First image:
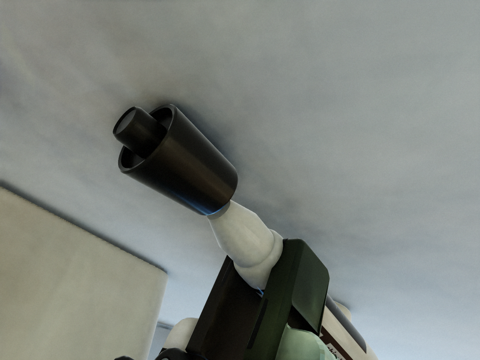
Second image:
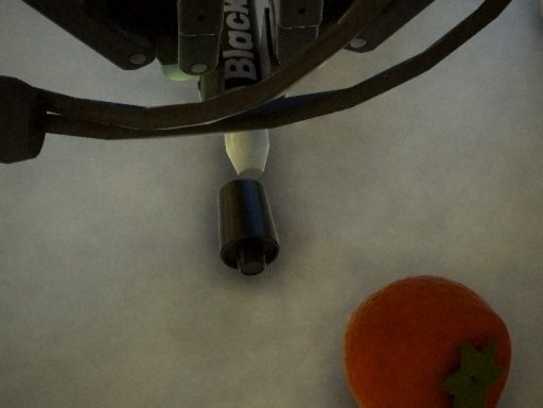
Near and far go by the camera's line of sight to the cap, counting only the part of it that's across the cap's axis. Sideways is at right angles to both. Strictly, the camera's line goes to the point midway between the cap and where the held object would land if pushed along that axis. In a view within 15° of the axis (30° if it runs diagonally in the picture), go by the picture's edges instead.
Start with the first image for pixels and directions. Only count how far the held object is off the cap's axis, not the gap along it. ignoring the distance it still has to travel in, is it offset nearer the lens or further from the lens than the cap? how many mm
further from the lens, 2.3 mm
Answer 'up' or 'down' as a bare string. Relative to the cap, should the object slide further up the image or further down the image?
up
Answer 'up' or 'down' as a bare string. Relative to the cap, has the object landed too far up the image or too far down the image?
down
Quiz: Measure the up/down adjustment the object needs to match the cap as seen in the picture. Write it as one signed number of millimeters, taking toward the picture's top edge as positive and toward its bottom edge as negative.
+3.6 mm
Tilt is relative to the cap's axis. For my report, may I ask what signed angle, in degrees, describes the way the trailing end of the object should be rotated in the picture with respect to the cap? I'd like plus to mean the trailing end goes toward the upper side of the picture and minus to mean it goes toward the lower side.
+11°
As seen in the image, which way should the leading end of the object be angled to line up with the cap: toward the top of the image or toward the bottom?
bottom
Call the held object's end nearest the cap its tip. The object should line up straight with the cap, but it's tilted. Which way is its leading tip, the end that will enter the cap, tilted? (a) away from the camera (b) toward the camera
a
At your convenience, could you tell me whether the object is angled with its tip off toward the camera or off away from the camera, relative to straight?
Away
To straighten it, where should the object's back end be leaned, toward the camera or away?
It should be leaned away from the camera.
